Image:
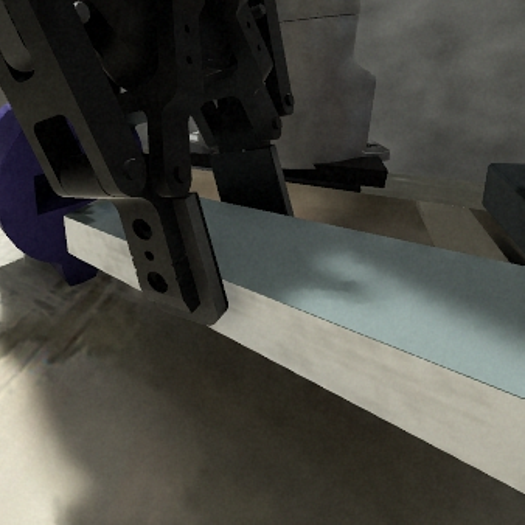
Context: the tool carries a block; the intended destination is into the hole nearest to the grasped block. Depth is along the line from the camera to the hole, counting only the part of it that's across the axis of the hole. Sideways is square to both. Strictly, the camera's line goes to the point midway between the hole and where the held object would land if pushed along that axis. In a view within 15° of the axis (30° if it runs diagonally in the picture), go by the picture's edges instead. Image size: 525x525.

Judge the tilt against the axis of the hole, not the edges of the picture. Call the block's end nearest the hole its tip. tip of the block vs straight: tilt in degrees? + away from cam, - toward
-7°
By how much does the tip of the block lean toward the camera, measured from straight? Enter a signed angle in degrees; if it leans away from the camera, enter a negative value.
7°
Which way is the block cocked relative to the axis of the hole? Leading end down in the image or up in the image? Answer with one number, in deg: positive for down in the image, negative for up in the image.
10
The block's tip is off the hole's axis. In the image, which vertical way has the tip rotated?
Down
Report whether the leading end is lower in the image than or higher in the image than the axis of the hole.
lower
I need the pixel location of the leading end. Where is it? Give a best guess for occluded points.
x=103, y=215
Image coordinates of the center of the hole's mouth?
x=78, y=184
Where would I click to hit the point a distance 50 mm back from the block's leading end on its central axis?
x=205, y=250
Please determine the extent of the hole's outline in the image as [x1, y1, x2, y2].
[33, 155, 117, 215]
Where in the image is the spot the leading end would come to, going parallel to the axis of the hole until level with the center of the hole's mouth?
x=75, y=198
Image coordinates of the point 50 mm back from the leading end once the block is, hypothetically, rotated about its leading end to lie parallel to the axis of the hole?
x=187, y=268
